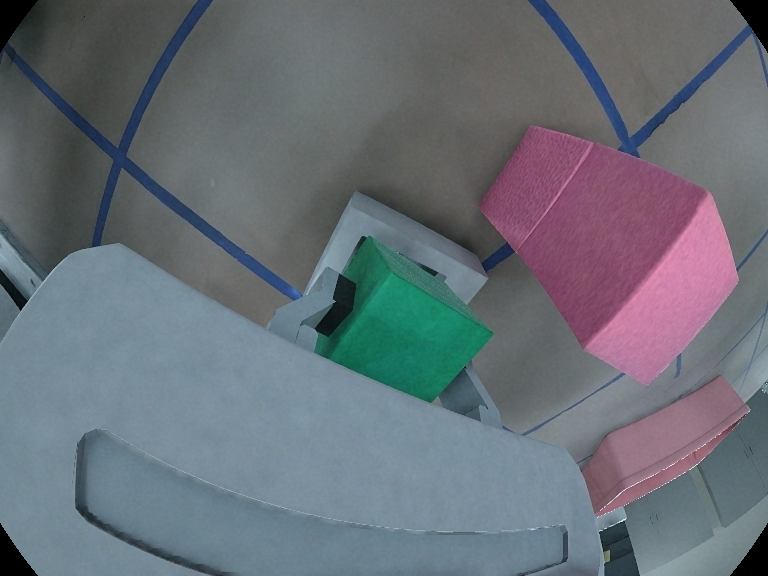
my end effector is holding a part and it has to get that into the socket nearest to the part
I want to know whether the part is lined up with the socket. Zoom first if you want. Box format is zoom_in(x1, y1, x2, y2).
zoom_in(240, 110, 580, 450)
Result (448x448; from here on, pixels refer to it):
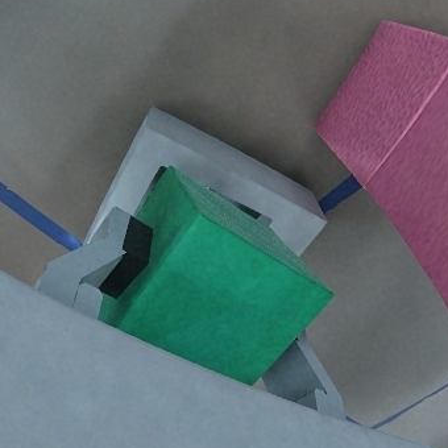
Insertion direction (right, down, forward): [0.00, -0.56, 0.83]
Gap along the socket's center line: 0.021 m

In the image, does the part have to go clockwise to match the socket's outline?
No.

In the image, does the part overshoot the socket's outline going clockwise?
Yes.
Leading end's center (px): (184, 255)
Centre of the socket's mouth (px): (186, 244)

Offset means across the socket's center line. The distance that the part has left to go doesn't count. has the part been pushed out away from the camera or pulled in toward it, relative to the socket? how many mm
pulled in toward the camera, 10 mm
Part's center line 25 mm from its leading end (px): (195, 288)

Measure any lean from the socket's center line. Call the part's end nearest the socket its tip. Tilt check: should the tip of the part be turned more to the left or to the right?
right

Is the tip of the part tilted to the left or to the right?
The tip is tilted to the left.
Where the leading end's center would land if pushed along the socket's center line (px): (184, 224)

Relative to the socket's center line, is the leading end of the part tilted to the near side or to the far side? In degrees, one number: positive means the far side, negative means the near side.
+12
